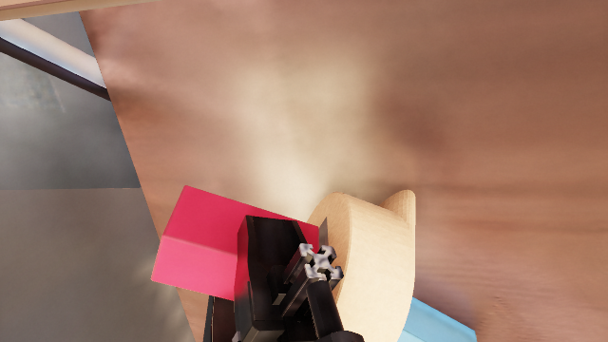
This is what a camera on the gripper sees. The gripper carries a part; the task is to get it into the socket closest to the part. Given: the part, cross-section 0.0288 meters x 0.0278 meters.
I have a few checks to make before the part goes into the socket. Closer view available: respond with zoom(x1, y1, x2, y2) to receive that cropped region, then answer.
zoom(110, 72, 380, 342)
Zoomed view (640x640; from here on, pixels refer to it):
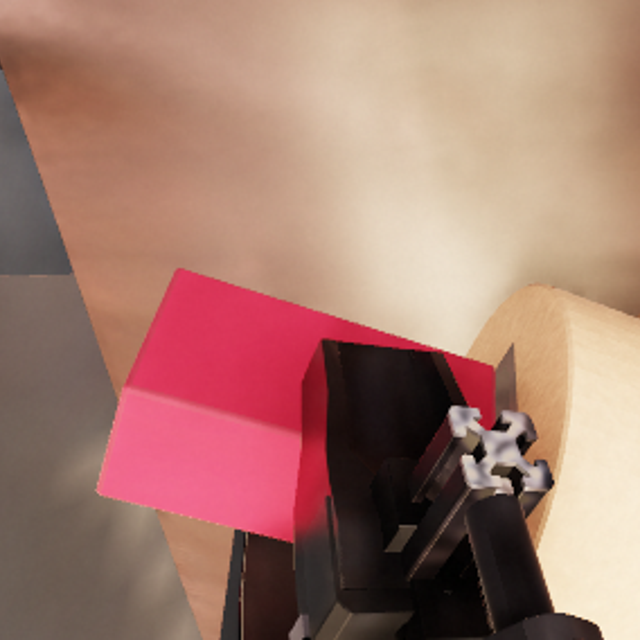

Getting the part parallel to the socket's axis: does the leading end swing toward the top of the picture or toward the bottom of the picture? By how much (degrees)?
down, 1°

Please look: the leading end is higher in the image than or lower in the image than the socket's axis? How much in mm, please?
lower, 1.5 mm

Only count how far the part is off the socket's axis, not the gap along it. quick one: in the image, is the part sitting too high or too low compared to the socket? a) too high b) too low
b

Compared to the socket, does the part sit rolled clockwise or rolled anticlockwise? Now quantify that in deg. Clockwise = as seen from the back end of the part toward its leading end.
clockwise, 2°

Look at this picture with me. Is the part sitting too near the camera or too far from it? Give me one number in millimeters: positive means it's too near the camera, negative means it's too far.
+7.7 mm

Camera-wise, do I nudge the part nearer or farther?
farther

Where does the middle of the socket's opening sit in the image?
(475, 465)

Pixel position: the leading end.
(465, 470)

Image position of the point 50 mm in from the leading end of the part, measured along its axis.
(196, 395)

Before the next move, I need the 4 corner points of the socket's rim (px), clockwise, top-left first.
(507, 361), (512, 481), (442, 574), (446, 453)

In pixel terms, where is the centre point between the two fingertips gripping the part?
(326, 418)

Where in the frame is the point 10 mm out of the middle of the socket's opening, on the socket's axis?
(428, 450)

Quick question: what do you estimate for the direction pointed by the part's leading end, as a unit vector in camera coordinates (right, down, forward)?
[0.92, 0.32, 0.23]

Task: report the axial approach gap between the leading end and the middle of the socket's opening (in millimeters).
4.2 mm

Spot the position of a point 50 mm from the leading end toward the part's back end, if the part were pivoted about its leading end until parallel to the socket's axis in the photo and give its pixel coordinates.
(199, 387)

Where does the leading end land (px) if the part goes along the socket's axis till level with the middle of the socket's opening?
(486, 477)

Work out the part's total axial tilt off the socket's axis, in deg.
1°
